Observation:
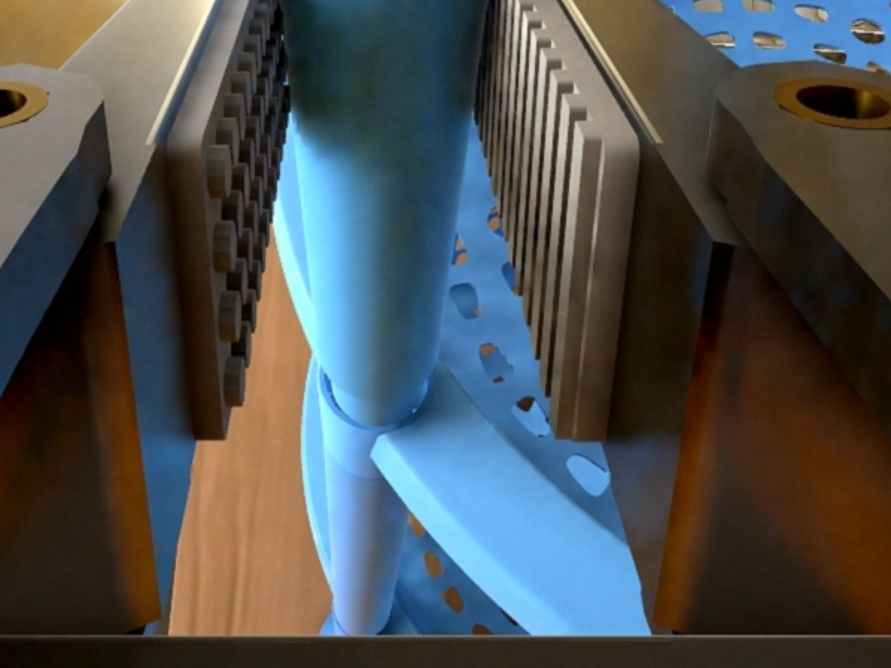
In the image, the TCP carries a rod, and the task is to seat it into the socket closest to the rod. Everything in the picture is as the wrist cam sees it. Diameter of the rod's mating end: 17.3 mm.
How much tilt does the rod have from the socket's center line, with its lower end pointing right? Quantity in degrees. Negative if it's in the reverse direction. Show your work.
Lower end at (377, 383)
50 mm back along its center line: (379, 255)
If it were straight, that would be at (385, 256)
The difference has a component of 6.1 px left
At about 6.76 px/mm, that's 6.1 / 6.76 = 0.9 mm
Its top leans asin(0.9 / 50) = 1° that way, so its lower end points right
=> 1

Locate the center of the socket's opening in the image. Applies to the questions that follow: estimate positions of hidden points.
(377, 374)

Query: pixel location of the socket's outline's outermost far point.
(380, 327)

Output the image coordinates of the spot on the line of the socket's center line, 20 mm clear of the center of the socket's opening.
(379, 330)

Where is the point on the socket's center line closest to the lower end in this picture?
(377, 371)

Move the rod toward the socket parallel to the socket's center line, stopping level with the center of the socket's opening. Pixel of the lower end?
(377, 385)
